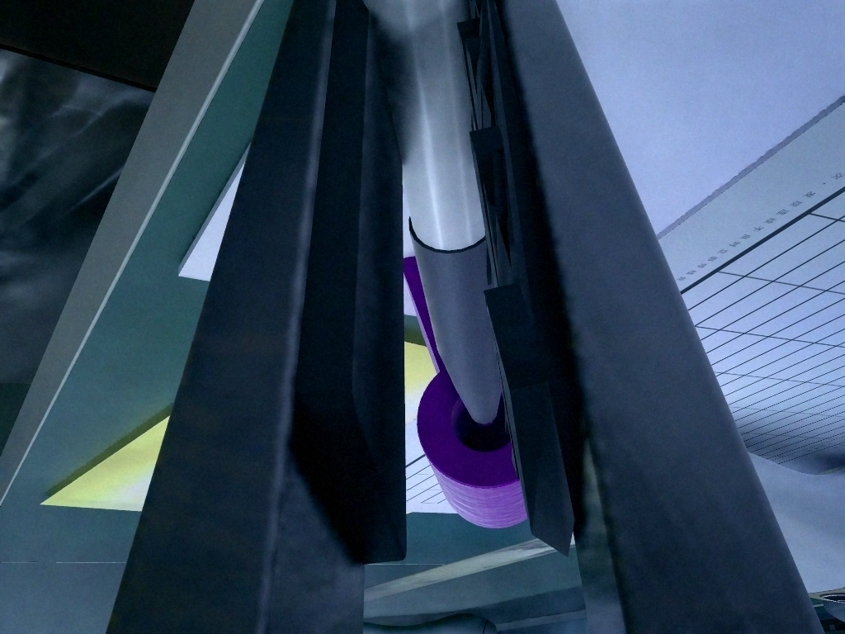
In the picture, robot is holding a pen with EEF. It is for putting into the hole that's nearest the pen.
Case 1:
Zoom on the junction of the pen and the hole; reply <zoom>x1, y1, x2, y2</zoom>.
<zoom>390, 250, 610, 470</zoom>
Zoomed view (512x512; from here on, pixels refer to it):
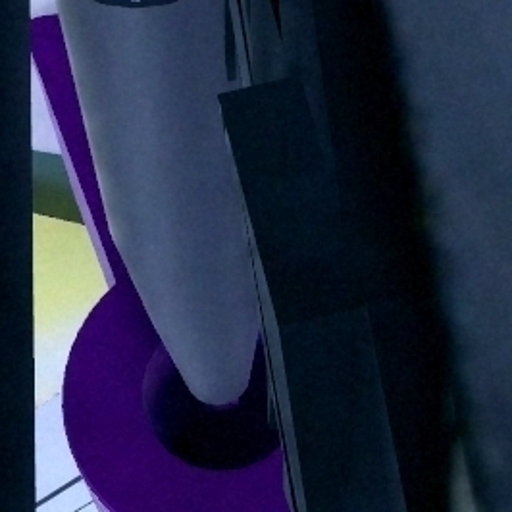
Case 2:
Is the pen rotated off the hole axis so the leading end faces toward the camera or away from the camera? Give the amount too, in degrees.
Toward, 11°
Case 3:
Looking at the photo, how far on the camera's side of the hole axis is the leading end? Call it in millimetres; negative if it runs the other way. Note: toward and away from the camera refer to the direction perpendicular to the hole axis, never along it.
-0.2
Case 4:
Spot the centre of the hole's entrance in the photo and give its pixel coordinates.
(221, 391)
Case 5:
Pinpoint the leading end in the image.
(218, 378)
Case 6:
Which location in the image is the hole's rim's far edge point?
(208, 316)
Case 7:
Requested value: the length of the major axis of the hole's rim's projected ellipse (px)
162 px
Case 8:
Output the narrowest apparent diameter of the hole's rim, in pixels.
154 px
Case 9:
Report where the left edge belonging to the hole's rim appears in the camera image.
(141, 405)
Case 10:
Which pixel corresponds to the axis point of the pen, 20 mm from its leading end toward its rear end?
(194, 230)
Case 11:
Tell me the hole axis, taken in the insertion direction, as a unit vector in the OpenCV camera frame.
[0.12, 0.40, 0.91]
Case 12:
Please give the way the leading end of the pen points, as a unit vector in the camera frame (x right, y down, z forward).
[0.14, 0.57, 0.81]
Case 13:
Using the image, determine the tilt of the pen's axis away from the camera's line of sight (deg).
29°
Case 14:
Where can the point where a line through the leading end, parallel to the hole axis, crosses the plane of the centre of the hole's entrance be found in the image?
(220, 389)
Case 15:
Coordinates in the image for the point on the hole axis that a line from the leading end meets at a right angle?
(219, 381)
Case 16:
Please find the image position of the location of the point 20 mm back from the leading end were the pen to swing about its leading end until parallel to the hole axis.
(201, 285)
